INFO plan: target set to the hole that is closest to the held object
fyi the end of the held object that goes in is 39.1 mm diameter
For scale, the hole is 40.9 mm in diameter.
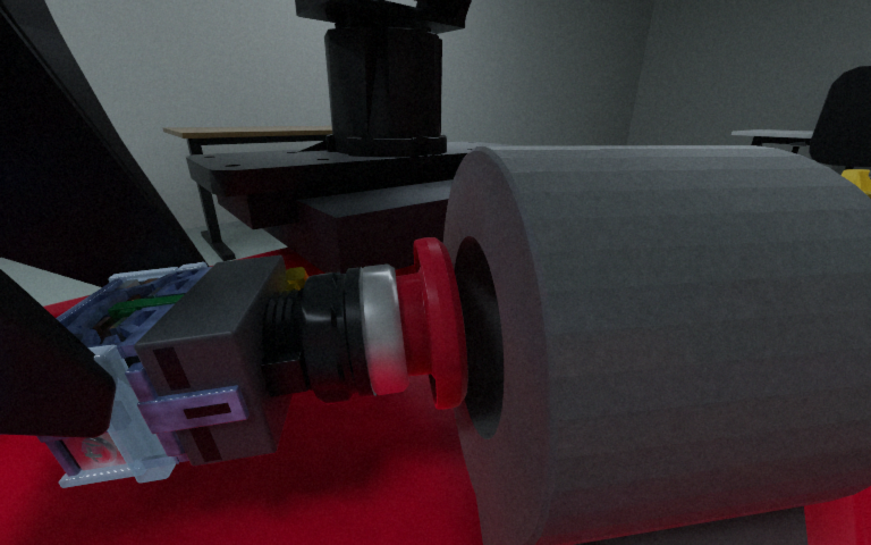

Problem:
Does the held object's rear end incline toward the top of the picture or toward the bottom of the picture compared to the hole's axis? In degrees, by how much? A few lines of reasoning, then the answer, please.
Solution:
Leading end at (457, 317)
50 mm back along its center line: (237, 348)
If it were straight, that would be at (231, 333)
The difference has a component of 14.7 px toward the bottom of the picture
At about 4.61 px/mm, that's 14.7 / 4.61 = 3.2 mm
Its rear end leans asin(3.2 / 50) = 4° that way, so its leading end points toward the top of the picture
Answer: 4 degrees down

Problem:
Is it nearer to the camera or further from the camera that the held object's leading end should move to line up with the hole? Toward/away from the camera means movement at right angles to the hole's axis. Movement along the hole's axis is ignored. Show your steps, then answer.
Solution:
Leading end at (457, 317), hole at (471, 333)
Gap along the axis ≈ 0.9 mm
Pushed straight in, it lands at (461, 317)
Its miss has a component of 9.2 px further from the camera
Scale that way ≈ 0.98 px/mm
Offset = 9.2 / 0.98 = 9.4 mm
Answer: nearer

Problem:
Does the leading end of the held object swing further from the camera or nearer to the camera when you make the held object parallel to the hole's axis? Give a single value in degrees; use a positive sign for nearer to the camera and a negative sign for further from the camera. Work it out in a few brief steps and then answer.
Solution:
Leading end at (457, 317)
50 mm back along its center line: (237, 348)
If it were straight, that would be at (231, 333)
The difference has a component of 5.1 px further from the camera
At about 1.74 px/mm, that's 5.1 / 1.74 = 2.9 mm
Its rear end leans asin(2.9 / 50) = 3° that way, so its leading end points nearer to the camera
Answer: -3

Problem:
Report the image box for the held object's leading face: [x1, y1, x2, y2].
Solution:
[444, 243, 475, 395]

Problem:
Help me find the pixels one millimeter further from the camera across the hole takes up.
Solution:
1.1

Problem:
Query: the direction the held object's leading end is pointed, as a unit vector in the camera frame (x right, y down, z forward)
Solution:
[0.99, -0.12, 0.10]
